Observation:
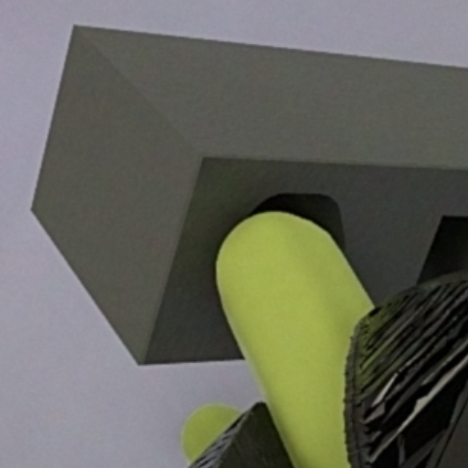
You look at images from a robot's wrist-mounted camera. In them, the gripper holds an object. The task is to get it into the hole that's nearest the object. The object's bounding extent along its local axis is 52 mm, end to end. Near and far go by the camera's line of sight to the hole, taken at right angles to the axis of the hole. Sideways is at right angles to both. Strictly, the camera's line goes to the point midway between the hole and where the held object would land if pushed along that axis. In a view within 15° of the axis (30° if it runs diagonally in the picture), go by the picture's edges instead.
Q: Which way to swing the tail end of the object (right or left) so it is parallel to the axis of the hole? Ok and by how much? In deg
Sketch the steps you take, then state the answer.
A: Leading end at x=261, y=244
30 mm back along its center line: x=328, y=372
If it were straight, that would be at x=362, y=350
The difference has a component of 39.6 px left
At about 7.03 px/mm, that's 39.6 / 7.03 = 5.6 mm
Its tail end leans asin(5.6 / 30) = 11° that way, so its leading end points right
Answer: Right, 11°

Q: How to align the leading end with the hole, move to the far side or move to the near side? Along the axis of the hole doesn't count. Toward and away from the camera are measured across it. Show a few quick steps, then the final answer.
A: Leading end at x=261, y=244, hole at x=282, y=256
Gap along the axis ≈ 3.1 mm
Pushed straight in, it lands at x=252, y=235
Its miss has a component of 36.5 px to the near side
Scale that way ≈ 4.36 px/mm
Offset = 36.5 / 4.36 = 8.4 mm
Answer: Far side
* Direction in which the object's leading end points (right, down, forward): [-0.29, -0.58, 0.76]
